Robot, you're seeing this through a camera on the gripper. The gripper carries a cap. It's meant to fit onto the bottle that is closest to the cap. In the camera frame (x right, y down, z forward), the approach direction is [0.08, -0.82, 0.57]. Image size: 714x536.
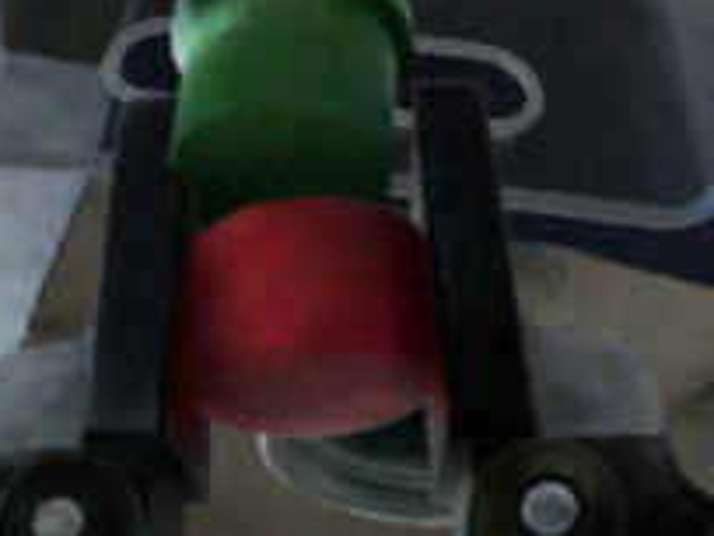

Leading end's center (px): (308, 264)
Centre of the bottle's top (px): (278, 184)
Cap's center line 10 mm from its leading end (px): (312, 356)
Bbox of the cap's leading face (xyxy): [187, 195, 429, 319]
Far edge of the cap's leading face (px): (301, 320)
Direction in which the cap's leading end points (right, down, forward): [-0.01, -0.86, 0.50]
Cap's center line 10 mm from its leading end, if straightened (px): (302, 352)
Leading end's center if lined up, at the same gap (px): (275, 212)
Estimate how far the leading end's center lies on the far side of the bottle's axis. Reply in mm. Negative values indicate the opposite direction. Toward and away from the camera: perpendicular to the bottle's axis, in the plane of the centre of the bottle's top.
+8
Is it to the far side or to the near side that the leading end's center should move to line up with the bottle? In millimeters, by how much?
Near side, 8 mm
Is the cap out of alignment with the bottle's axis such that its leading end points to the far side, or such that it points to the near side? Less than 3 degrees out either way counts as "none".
Near side
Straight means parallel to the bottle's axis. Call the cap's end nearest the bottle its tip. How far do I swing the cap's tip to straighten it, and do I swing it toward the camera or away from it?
5°, away from the camera
